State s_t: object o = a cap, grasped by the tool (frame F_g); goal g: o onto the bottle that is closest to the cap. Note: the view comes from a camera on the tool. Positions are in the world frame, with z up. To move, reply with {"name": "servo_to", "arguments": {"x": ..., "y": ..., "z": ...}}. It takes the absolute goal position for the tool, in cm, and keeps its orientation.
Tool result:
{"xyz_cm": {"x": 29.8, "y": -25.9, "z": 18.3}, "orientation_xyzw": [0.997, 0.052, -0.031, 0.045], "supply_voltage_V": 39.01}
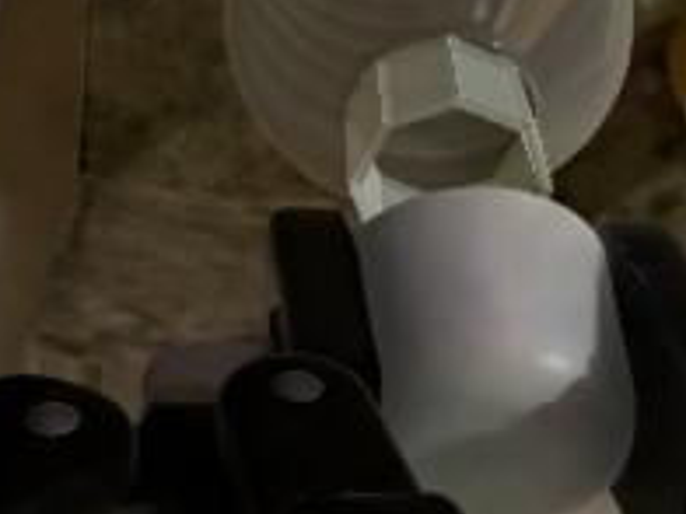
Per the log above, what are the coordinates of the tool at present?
{"x": 29.8, "y": -25.9, "z": 18.3}
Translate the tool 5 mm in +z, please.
{"name": "servo_to", "arguments": {"x": 29.8, "y": -25.9, "z": 18.8}}
